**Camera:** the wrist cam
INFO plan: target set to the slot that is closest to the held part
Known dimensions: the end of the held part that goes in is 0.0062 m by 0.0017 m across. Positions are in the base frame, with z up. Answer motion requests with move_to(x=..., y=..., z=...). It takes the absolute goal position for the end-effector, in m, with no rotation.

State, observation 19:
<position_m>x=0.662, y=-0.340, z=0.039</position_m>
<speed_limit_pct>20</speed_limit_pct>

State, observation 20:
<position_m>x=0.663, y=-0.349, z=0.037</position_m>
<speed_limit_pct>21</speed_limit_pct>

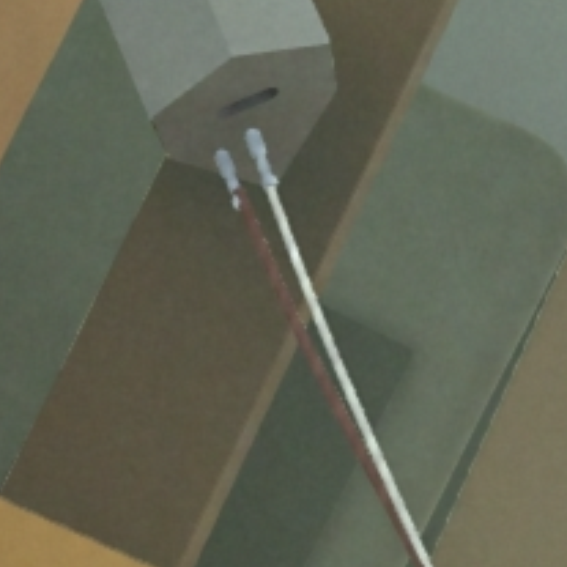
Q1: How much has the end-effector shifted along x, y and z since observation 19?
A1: x=0.001, y=-0.009, z=-0.002
